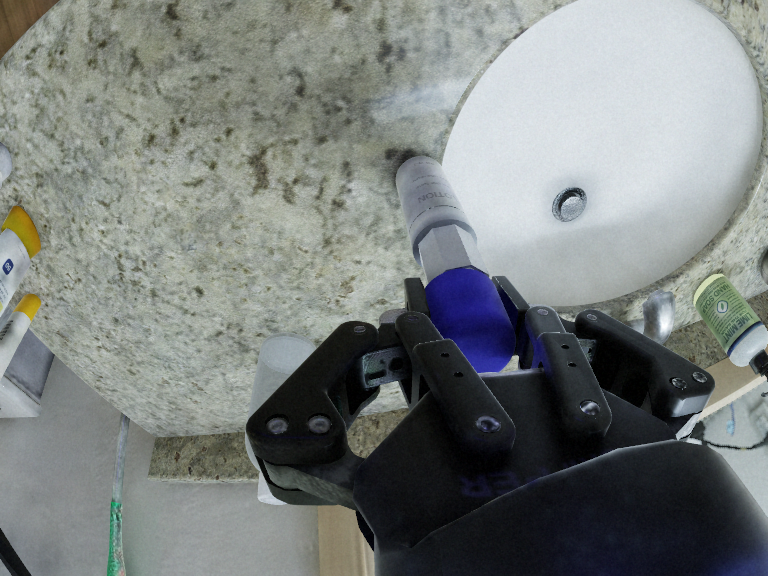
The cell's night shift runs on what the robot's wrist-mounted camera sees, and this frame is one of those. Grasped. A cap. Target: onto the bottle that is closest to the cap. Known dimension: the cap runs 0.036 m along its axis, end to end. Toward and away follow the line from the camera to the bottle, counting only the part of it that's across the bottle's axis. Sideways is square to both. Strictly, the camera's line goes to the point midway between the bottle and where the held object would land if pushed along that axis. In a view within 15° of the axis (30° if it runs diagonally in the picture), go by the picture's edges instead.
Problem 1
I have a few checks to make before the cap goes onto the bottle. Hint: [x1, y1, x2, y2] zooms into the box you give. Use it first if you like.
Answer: [350, 270, 540, 460]
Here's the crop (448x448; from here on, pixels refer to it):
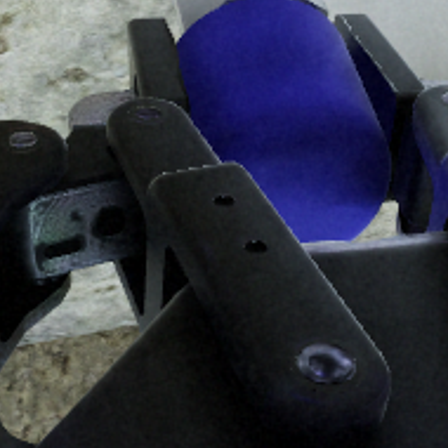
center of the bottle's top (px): [260, 48]
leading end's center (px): [256, 78]
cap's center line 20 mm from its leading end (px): [276, 145]
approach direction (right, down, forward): [-0.09, -0.68, 0.73]
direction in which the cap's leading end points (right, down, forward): [-0.01, -0.55, 0.84]
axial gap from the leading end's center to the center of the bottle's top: 7.9 mm
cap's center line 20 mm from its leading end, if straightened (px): [282, 159]
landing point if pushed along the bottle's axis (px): [247, 50]
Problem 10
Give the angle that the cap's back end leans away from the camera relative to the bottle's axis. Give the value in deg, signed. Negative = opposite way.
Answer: -11
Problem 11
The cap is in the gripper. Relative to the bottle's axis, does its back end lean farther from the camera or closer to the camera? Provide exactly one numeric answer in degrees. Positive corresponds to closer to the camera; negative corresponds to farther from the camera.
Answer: 11
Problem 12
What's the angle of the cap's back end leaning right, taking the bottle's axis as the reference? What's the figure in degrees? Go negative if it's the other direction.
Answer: -1
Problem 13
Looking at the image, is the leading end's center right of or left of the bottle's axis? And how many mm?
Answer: 2.5 mm left
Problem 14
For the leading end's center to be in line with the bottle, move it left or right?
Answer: right
